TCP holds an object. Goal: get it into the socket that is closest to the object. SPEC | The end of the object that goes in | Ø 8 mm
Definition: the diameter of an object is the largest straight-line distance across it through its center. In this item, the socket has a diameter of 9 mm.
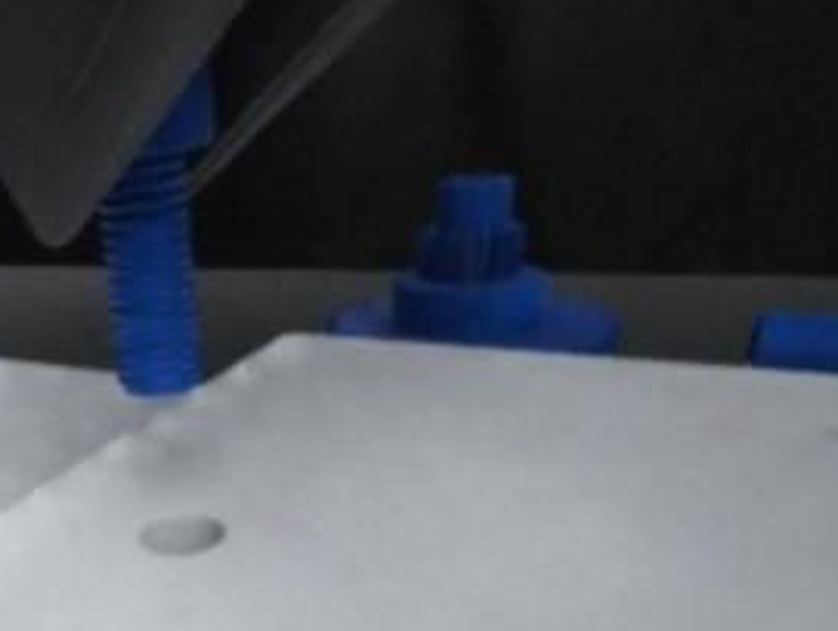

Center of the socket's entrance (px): (181, 532)
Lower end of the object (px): (160, 382)
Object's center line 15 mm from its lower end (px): (144, 216)
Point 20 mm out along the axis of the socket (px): (165, 350)
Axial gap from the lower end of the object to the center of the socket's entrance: 17 mm
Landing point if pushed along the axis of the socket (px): (175, 541)
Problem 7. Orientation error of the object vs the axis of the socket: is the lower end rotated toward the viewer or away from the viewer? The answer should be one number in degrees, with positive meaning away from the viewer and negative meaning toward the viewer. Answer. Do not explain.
0.2
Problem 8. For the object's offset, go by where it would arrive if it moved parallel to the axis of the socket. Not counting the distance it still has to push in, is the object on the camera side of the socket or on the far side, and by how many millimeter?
On the camera side, 2 mm.
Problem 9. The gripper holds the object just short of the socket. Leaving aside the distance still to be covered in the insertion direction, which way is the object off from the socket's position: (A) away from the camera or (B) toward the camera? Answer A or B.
B
